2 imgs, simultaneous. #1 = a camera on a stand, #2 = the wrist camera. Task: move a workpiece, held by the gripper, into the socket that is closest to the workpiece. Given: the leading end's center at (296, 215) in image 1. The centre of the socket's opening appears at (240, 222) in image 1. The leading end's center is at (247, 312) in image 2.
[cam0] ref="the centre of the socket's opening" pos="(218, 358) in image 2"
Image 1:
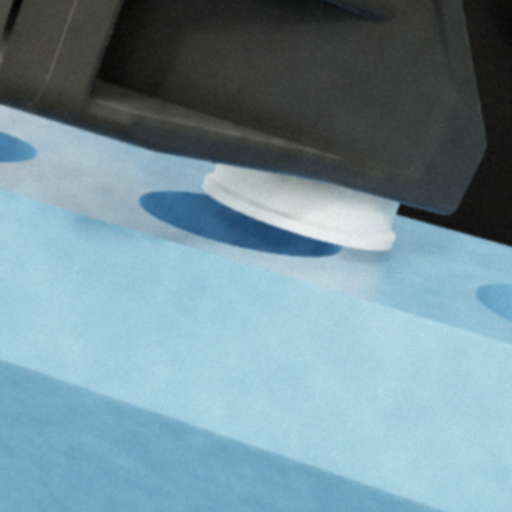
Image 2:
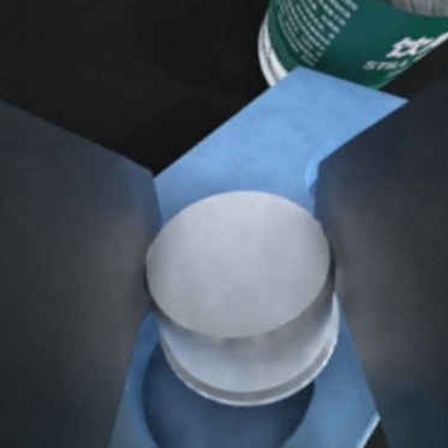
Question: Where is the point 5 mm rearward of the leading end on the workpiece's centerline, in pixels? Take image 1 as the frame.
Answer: (306, 185)
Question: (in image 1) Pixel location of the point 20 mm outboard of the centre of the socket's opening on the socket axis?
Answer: (270, 101)
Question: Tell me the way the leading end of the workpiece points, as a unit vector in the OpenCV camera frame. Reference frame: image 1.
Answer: [-0.28, 0.91, 0.30]
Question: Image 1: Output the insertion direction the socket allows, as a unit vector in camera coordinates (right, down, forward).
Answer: [-0.21, 0.92, 0.32]
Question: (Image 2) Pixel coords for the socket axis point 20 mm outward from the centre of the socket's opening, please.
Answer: (197, 305)
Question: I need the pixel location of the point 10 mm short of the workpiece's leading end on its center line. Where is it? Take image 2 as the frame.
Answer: (241, 280)
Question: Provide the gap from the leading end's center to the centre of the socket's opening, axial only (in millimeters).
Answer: 3.7 mm
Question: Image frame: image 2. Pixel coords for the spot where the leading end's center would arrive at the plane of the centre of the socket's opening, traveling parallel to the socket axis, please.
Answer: (249, 321)
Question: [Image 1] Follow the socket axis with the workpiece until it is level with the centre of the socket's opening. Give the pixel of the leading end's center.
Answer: (291, 236)
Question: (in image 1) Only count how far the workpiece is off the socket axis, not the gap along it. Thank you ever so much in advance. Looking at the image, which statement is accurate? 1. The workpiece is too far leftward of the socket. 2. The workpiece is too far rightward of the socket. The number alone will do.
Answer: 2
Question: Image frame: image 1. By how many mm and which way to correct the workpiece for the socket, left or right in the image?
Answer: 8.6 mm left
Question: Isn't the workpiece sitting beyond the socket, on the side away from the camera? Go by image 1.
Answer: No
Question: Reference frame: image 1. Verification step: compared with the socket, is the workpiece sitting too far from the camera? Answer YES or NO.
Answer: NO
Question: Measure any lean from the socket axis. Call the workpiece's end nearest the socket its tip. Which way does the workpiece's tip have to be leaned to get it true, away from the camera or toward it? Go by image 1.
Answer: Away
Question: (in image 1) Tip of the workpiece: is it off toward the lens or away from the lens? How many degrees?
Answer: Toward the lens, 2.0°
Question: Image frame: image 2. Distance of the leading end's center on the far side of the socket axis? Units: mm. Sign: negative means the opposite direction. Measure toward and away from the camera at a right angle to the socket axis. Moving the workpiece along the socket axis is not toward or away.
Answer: 4.8
